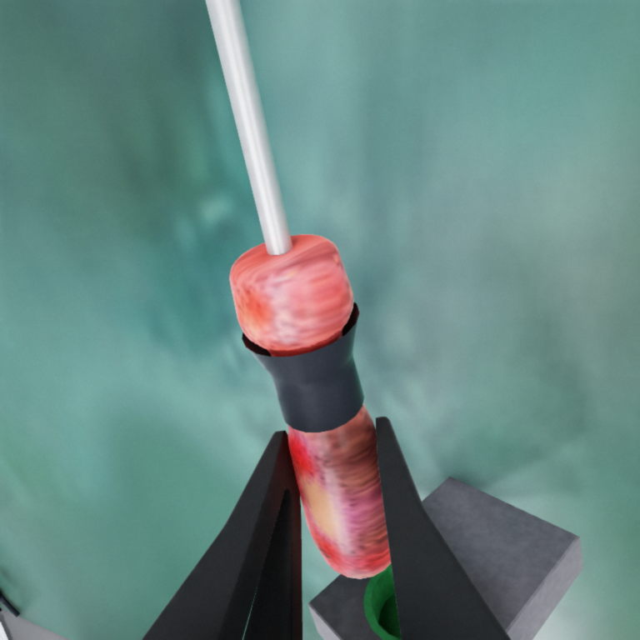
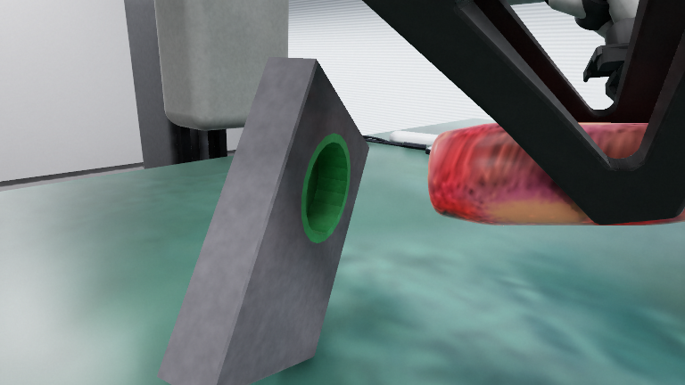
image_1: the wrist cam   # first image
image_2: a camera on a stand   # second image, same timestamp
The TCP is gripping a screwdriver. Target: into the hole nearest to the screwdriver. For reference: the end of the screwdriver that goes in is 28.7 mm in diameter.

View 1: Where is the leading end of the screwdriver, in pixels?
[361, 542]

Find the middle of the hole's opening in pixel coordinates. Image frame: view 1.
[413, 597]

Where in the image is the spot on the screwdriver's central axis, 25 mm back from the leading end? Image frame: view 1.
[347, 493]

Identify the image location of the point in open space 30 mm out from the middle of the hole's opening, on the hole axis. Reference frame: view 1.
[396, 532]

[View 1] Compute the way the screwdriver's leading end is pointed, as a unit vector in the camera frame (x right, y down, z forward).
[0.21, 0.85, 0.49]

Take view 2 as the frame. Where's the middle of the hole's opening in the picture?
[329, 188]

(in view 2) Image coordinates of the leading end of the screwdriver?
[437, 174]

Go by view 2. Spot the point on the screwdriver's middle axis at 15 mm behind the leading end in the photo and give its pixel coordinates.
[488, 174]

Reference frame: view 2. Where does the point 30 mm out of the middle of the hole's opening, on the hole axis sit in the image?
[418, 205]

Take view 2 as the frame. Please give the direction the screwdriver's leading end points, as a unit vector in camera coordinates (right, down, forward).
[-0.86, -0.03, 0.52]

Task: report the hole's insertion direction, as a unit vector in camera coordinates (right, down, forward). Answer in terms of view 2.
[-0.91, -0.17, 0.37]

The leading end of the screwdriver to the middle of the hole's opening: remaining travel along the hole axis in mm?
33.1 mm

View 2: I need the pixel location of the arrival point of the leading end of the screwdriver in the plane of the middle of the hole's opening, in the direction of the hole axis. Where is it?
[341, 159]

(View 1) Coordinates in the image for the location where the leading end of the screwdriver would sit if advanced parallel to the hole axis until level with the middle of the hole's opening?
[383, 614]

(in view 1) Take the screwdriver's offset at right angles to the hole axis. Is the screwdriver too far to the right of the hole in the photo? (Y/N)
N

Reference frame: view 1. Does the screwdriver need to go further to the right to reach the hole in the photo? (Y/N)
Y

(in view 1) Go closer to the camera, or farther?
Farther.

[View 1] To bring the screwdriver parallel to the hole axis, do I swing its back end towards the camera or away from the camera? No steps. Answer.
Away

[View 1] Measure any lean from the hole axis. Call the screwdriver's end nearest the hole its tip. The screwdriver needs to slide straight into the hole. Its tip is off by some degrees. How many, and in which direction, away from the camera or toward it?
12 degrees, away from the camera.

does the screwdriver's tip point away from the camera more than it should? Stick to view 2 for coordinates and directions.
yes
